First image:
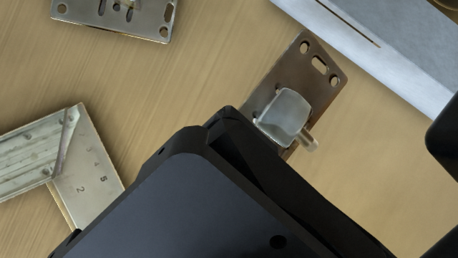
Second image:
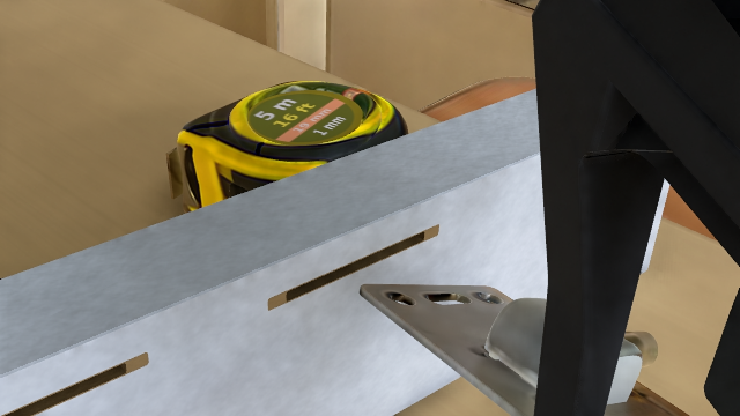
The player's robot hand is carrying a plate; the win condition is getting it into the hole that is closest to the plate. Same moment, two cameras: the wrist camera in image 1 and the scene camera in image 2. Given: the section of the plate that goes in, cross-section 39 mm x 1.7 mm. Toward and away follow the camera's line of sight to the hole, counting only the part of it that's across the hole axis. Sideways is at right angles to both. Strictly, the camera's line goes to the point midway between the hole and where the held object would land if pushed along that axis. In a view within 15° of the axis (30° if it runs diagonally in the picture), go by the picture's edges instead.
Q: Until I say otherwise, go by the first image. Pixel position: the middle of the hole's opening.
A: [341, 18]
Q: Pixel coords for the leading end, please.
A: [327, 53]
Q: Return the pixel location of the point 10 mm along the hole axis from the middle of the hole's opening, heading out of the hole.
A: [329, 35]
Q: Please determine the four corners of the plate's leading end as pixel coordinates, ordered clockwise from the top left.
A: [303, 26], [306, 26], [350, 77], [347, 77]
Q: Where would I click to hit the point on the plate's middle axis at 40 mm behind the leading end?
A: [277, 117]
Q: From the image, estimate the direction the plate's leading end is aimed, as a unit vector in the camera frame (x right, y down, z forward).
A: [0.62, -0.79, 0.05]
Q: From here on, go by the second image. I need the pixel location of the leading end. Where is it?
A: [424, 287]
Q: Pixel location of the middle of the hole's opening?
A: [358, 264]
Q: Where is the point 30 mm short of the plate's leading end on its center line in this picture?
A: [520, 355]
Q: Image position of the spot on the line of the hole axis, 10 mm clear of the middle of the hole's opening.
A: [387, 286]
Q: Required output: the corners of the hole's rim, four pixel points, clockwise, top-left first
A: [286, 292], [424, 231], [424, 240], [286, 301]
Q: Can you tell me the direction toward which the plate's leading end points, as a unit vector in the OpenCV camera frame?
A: [-0.57, -0.37, 0.73]
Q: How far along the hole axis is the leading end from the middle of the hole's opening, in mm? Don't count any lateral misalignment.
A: 18 mm
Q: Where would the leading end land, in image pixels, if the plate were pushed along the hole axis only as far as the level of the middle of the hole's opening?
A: [372, 247]
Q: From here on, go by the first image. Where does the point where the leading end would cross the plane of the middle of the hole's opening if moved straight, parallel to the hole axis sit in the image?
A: [349, 22]
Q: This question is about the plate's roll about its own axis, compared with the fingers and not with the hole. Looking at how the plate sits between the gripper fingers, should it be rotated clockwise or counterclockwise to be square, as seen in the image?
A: Counterclockwise
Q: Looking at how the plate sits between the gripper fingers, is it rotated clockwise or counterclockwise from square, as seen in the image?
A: Clockwise
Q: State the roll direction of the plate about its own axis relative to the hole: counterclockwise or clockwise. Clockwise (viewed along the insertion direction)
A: clockwise
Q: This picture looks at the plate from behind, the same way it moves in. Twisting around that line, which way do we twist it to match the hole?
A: Counterclockwise.
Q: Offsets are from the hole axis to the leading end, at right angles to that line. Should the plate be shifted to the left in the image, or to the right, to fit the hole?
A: It should be shifted to the left.
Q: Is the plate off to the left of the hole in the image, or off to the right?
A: It's off to the right.
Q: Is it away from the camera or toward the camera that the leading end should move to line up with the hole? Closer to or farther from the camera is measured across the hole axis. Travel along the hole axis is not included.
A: away
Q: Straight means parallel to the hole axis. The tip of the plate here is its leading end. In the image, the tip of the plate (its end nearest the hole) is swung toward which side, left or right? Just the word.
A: right
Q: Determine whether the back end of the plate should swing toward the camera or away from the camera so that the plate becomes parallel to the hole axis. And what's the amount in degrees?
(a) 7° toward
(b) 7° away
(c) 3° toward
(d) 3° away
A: b
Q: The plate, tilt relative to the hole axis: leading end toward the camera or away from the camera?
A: away
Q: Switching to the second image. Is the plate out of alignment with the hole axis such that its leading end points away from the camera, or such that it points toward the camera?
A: away
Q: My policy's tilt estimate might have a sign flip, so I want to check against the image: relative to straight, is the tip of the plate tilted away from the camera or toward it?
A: The tip is tilted away from the camera.
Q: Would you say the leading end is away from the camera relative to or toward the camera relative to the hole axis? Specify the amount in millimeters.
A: 0 mm
